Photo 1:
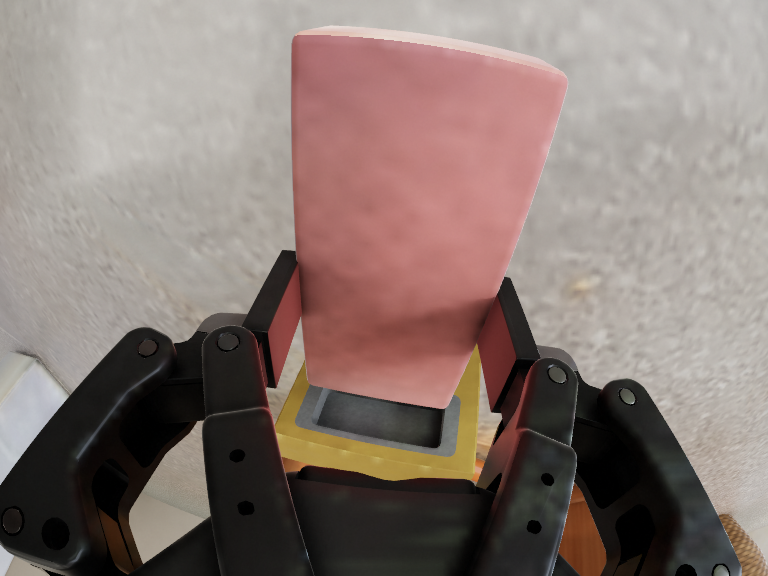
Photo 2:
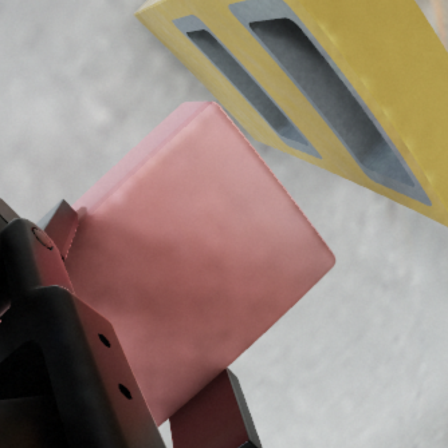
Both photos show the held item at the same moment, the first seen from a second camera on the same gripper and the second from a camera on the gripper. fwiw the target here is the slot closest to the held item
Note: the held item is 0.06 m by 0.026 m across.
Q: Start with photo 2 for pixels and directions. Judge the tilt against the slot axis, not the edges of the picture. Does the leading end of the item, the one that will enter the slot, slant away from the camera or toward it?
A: away
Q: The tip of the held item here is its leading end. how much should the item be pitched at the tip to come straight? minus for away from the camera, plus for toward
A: +5°
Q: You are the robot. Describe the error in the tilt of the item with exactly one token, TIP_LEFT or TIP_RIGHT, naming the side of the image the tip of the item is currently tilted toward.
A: TIP_RIGHT
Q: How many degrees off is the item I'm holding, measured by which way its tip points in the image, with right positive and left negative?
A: 3°
